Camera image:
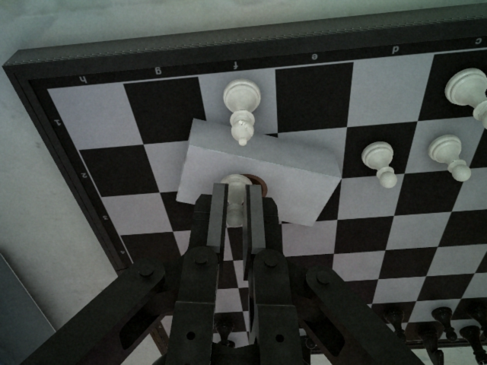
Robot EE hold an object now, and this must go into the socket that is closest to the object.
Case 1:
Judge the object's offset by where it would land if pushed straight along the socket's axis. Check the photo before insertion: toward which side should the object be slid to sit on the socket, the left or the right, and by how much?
The right, 5 mm

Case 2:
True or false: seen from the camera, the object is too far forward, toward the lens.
True
